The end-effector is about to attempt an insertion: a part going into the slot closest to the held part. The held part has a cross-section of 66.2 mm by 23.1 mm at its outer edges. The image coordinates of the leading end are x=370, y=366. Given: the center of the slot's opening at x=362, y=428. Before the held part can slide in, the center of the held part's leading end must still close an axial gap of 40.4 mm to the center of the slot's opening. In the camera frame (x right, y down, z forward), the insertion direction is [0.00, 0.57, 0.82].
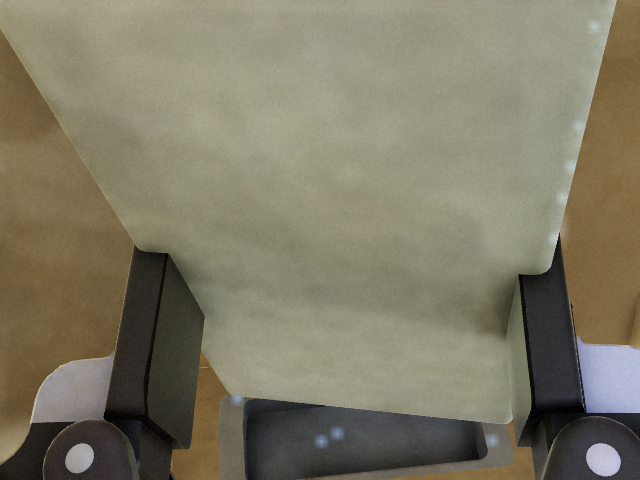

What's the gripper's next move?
Tilt the part's tail end 8° to the right and 2° away from the viewer, pivoting on its leading end. Roll it 15° anticlockwise, as seen from its tail end. Then slide it straight in.
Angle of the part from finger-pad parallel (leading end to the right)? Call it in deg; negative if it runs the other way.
0
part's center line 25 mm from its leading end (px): x=360, y=316
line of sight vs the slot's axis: 21°
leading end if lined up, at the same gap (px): x=371, y=367
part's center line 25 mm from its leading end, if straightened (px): x=377, y=314
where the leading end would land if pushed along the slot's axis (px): x=361, y=427
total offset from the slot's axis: 0.5 mm
